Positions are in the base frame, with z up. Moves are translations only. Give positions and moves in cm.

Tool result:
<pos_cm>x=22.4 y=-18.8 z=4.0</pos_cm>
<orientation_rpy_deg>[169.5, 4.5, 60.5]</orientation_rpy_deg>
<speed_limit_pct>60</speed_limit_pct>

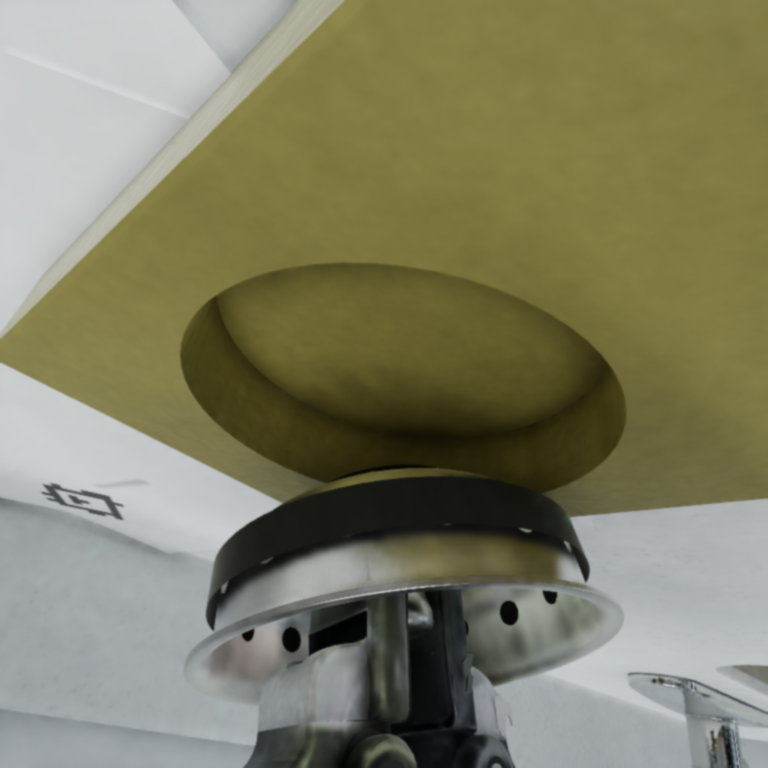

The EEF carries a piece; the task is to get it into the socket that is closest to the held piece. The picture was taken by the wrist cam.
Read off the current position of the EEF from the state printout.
x=22.4 y=-18.8 z=4.0

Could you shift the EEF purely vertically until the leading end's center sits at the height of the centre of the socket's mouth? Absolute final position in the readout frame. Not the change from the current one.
x=22.4 y=-18.8 z=3.2

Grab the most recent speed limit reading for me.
60%

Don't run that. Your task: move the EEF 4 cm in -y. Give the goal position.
x=22.4 y=-22.8 z=4.0
